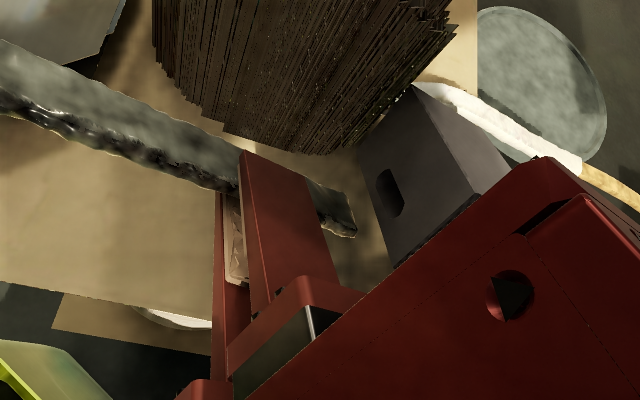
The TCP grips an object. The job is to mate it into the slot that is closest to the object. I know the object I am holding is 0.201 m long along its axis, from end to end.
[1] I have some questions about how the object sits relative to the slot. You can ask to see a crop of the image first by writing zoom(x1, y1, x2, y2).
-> zoom(180, 0, 490, 310)
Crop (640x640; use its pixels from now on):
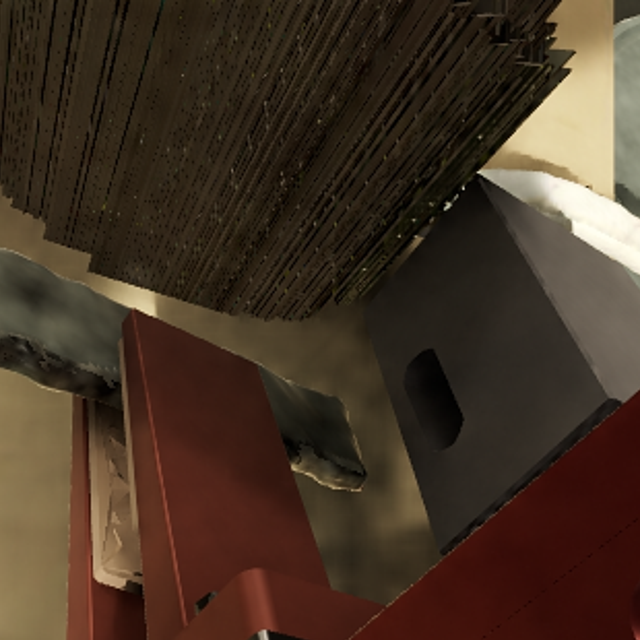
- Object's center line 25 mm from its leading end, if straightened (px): (237, 402)
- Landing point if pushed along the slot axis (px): (363, 453)
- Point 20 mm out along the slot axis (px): (340, 358)
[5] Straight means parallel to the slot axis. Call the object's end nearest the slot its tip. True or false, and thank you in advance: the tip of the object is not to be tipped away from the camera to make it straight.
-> True
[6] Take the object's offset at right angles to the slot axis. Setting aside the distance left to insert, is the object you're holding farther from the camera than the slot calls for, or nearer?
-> Farther
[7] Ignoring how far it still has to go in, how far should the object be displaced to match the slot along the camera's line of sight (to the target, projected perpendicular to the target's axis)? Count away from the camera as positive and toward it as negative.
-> -13.2 mm
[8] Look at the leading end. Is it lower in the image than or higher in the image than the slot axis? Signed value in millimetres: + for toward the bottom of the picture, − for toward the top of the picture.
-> 13.8
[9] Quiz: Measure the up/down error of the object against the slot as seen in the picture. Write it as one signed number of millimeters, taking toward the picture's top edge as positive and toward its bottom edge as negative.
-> -13.8 mm
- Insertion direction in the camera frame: [0.82, 0.34, 0.46]
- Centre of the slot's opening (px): (431, 399)
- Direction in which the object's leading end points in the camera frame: [0.78, 0.33, 0.53]
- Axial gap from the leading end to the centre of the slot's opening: 3.0 mm
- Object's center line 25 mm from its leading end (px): (243, 404)
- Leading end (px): (351, 448)
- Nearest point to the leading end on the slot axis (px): (418, 393)
